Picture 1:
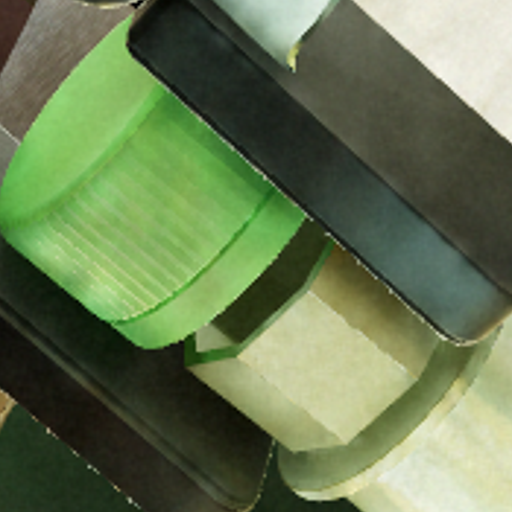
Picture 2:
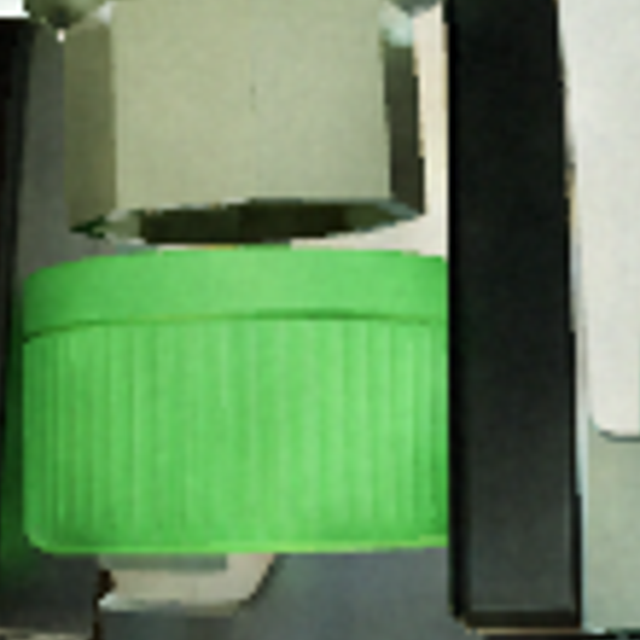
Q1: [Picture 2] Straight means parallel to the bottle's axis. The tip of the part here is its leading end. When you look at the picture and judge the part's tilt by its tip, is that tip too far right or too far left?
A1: The tip is too far right.
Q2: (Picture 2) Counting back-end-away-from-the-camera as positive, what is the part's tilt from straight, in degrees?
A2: -2 degrees
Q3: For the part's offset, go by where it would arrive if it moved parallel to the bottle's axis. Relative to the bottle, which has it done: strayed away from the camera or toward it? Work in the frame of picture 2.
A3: toward
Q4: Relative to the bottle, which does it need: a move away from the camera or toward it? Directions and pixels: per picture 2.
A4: away
